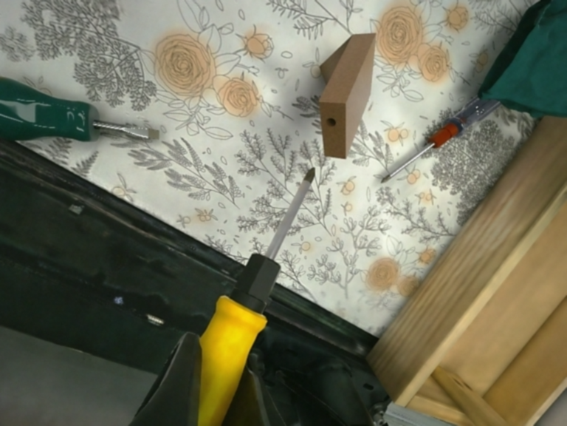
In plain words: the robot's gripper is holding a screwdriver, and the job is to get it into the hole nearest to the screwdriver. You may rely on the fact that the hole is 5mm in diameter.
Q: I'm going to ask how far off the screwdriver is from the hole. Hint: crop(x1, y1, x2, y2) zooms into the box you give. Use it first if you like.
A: crop(260, 100, 390, 230)
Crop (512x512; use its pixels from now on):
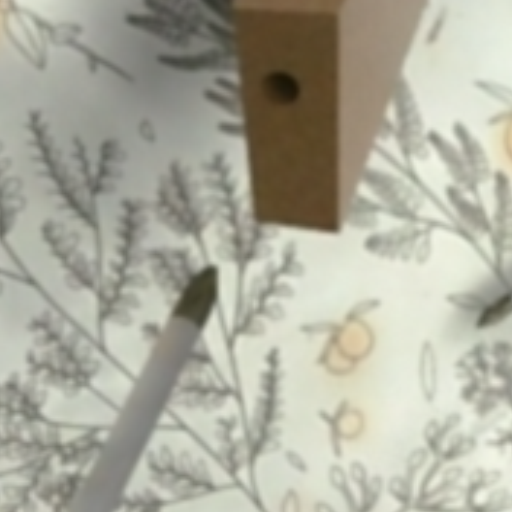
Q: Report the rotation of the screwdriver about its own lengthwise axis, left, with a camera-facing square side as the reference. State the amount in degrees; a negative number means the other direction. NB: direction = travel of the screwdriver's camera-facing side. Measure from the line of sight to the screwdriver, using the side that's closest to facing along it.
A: 24
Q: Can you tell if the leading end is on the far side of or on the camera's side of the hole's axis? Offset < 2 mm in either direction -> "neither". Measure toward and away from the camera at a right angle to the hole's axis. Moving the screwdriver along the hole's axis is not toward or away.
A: neither
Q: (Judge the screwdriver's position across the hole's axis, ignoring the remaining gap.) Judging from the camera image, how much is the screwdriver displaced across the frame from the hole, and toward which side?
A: 1.5 mm toward the right
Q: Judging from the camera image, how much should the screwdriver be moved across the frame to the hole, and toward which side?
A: 1.5 mm toward the left
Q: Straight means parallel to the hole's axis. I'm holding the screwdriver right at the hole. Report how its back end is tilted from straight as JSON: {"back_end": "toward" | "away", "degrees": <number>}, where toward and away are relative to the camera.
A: {"back_end": "away", "degrees": 3}
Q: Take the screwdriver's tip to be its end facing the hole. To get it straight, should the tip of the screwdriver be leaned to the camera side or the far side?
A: Lean it 3° to the far side.
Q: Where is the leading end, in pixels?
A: (214, 267)
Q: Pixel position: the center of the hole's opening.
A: (280, 88)
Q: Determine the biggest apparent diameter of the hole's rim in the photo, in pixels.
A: 40 px
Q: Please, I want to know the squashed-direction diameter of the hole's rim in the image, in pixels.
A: 32 px
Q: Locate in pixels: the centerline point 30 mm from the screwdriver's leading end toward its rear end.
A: (101, 491)
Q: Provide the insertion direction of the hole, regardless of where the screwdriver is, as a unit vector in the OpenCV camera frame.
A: [0.39, -0.83, 0.41]
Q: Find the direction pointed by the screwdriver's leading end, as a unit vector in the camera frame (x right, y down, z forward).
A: [0.43, -0.83, 0.37]
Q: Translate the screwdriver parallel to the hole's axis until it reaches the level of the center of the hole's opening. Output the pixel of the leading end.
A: (290, 94)
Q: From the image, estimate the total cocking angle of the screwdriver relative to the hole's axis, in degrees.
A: 4°
